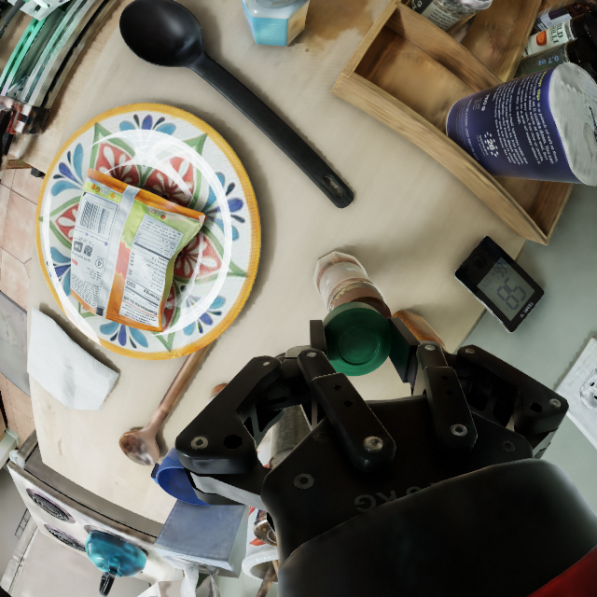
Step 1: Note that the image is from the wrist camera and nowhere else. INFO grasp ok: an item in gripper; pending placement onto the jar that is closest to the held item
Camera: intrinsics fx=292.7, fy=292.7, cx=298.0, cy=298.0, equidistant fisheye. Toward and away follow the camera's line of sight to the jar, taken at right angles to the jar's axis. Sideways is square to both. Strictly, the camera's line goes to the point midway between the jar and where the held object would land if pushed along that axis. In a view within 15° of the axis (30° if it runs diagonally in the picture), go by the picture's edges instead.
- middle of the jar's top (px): (364, 323)
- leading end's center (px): (352, 333)
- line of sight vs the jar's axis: 31 degrees
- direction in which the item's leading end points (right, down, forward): [0.01, -0.24, 0.97]
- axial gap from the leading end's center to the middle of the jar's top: 4.0 mm
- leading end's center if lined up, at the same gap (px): (366, 326)
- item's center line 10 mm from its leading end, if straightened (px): (356, 342)
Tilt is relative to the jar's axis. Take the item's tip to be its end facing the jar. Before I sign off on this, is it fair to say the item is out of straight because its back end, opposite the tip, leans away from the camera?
No
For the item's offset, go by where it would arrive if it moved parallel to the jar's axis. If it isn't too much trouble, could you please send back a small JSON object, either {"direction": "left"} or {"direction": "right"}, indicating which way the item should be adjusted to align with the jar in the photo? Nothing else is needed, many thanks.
{"direction": "right"}
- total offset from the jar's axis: 9.2 mm
